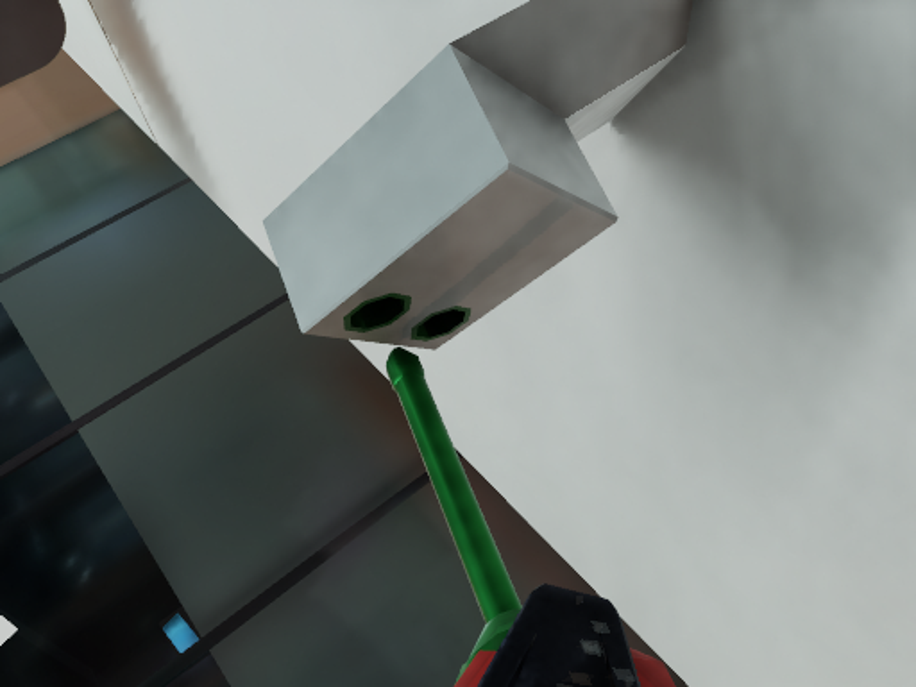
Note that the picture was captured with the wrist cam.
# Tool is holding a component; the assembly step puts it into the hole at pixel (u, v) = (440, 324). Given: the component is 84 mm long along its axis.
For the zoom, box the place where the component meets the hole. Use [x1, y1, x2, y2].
[250, 240, 490, 480]
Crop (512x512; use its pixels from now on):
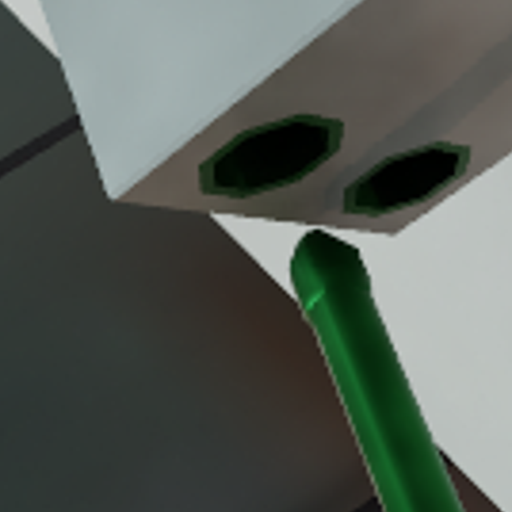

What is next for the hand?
Tilt the component's back end 22° away from the camera, pivoting on its leading end. Shift the component 9 mm right. Then slide it straight in.
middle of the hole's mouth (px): [406, 180]
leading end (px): [313, 238]
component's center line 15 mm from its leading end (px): [364, 364]
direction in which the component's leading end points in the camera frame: [-0.32, -0.66, 0.68]
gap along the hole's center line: 2 mm
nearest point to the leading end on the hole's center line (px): [414, 198]
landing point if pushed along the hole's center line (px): [305, 220]
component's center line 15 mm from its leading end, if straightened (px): [375, 395]
